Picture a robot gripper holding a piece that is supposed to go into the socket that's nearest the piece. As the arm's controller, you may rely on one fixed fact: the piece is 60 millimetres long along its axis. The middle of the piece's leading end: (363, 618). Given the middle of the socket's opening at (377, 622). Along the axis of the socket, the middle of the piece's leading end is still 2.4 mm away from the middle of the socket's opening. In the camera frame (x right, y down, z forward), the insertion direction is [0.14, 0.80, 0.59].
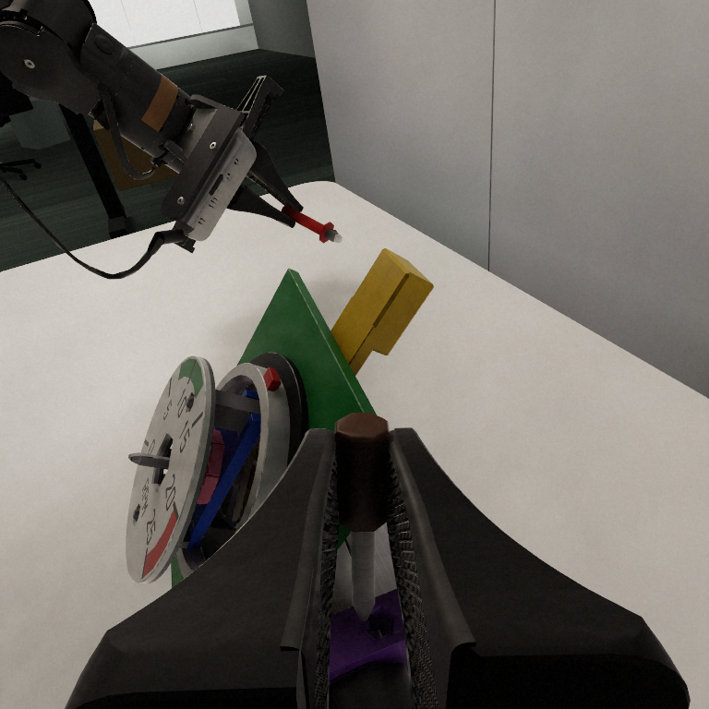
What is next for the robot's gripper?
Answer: Tilt the piece's top 10 degrees left and 11 degrees toward the camera, pivoting on its leading end. Move the piece 3.2 mm right and 1.0 mm toward the camera. Then slide it straight in.
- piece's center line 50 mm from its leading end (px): (362, 461)
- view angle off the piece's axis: 40 degrees
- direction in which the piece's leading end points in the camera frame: [0.01, 0.92, 0.39]
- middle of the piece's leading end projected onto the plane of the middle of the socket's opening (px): (364, 622)
